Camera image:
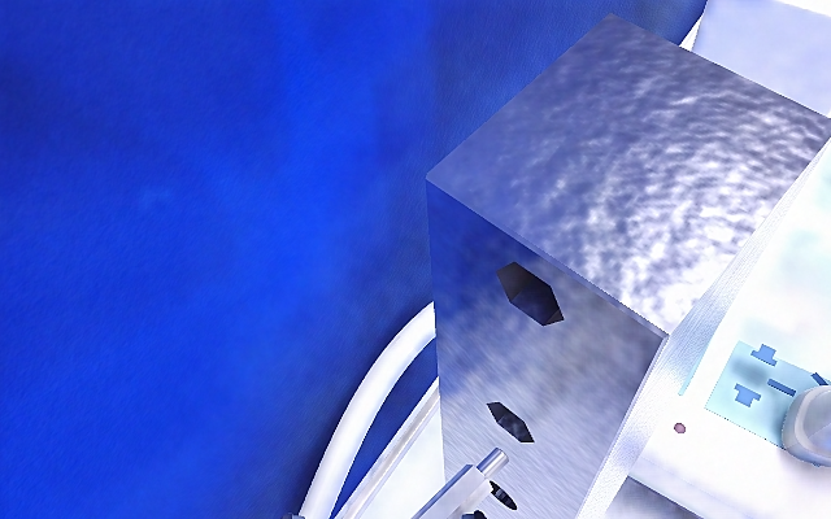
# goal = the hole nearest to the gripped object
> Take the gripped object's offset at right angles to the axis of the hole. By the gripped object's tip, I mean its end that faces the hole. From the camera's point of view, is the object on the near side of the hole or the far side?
The far side.
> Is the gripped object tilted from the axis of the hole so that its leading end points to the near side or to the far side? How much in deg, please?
0°
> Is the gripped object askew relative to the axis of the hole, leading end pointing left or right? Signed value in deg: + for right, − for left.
4
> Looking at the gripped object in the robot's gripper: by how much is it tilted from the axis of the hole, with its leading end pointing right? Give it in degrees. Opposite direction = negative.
4
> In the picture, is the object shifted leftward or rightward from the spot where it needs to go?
It's shifted rightward.
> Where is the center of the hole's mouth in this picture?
(510, 422)
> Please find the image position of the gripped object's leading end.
(502, 454)
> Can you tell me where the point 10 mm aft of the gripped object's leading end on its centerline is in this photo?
(456, 499)
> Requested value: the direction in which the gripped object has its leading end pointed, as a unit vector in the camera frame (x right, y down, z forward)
[0.73, -0.58, 0.36]
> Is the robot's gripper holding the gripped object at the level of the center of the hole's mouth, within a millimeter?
No
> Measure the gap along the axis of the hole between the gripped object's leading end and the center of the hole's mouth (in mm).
3.9 mm
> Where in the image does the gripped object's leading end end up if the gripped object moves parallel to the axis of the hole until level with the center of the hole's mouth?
(518, 436)
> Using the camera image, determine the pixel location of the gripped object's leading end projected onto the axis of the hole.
(494, 440)
